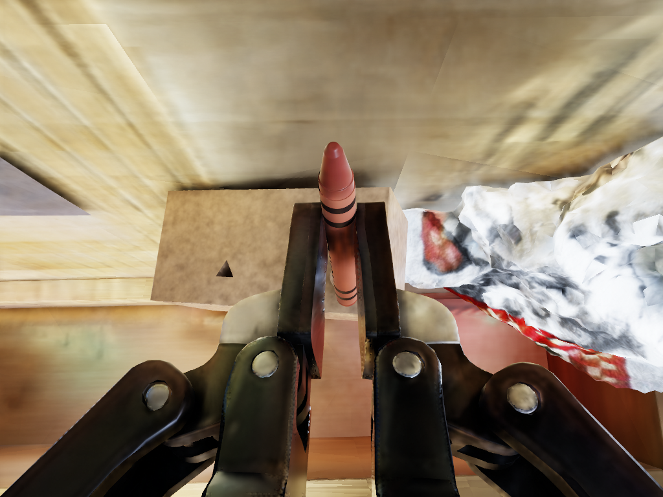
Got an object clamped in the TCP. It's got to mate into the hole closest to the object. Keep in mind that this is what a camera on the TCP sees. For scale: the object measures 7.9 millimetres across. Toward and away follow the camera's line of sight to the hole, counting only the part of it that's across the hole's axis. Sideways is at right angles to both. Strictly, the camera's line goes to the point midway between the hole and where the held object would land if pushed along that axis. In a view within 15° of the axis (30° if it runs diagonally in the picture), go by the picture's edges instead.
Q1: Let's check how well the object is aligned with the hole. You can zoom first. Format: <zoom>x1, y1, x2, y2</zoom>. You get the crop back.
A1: <zoom>280, 230, 390, 340</zoom>
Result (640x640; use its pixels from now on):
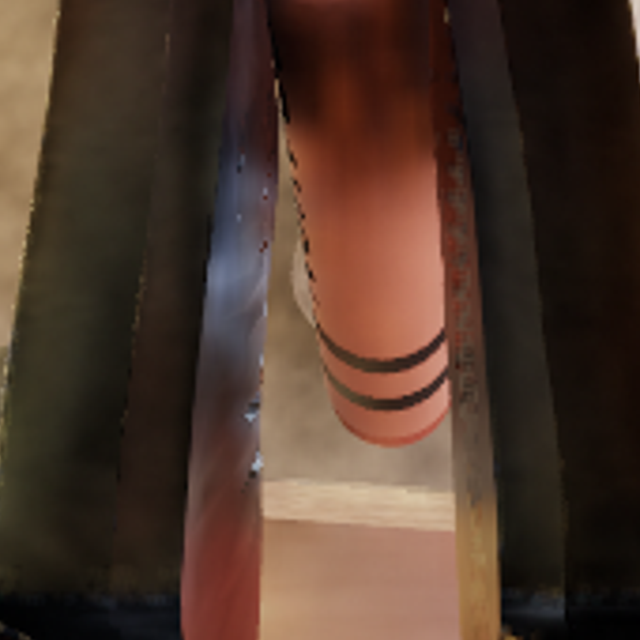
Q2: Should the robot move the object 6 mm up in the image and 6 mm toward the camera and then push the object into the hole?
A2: No. That move goes the wrong way. Tilt the object's back end 17.3° down in the image and 5.8° away from the camera, pivoting on its leading end. Shift the object 6 mm up in the image and 6 mm away from the camera. Then slide it straight in.
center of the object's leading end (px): [391, 392]
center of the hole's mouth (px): [362, 270]
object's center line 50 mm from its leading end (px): [357, 19]
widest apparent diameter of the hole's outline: 147 px
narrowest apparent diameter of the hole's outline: 139 px
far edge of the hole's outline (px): [299, 239]
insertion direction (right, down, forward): [0.29, 0.21, 0.93]
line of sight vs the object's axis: 19.3°
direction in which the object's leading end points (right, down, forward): [0.06, 0.43, 0.90]
